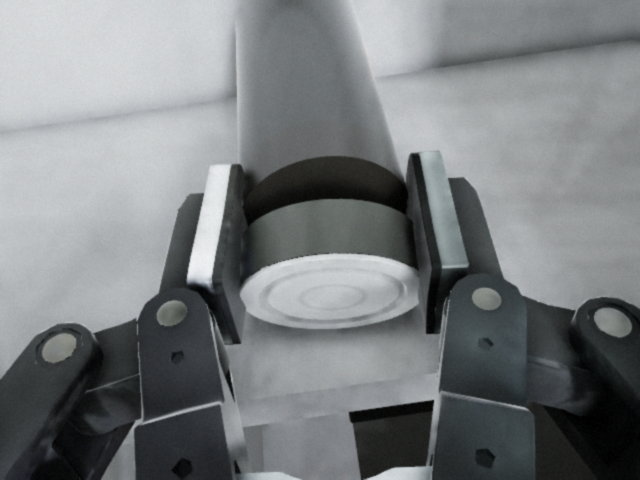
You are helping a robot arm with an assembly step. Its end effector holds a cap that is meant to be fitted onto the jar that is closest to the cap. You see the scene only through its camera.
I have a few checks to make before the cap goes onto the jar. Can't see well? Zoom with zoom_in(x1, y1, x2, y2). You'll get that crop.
zoom_in(170, 50, 510, 390)
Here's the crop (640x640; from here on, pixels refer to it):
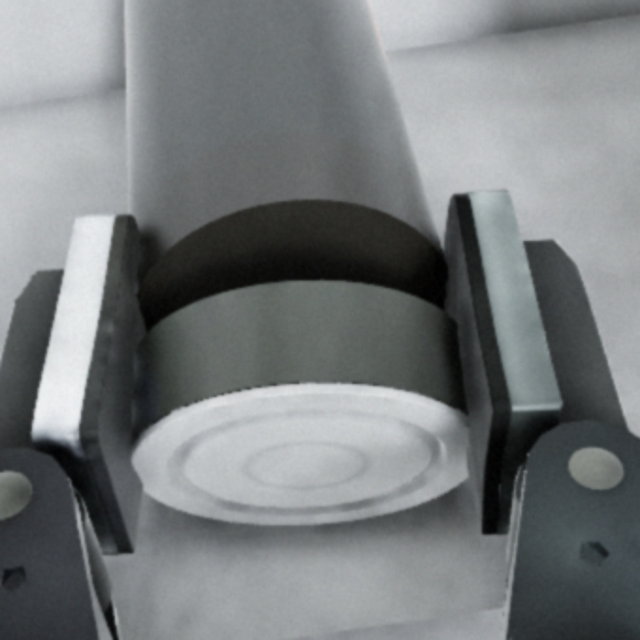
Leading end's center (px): [301, 369]
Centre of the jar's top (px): [293, 321]
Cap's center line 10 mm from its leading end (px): [305, 445]
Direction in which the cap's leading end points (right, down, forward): [-0.04, -0.88, 0.46]
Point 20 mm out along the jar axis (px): [313, 453]
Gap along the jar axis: 7 mm
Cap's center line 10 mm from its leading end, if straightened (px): [311, 436]
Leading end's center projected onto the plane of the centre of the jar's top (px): [294, 325]
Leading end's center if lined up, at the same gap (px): [300, 365]
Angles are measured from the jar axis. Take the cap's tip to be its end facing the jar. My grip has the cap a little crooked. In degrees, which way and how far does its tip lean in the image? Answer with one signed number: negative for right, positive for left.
-5°
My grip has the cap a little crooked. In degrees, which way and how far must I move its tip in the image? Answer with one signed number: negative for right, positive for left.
5°
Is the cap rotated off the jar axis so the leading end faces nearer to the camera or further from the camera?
Nearer
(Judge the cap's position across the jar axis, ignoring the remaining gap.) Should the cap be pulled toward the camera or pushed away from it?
pulled
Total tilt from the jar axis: 12 degrees
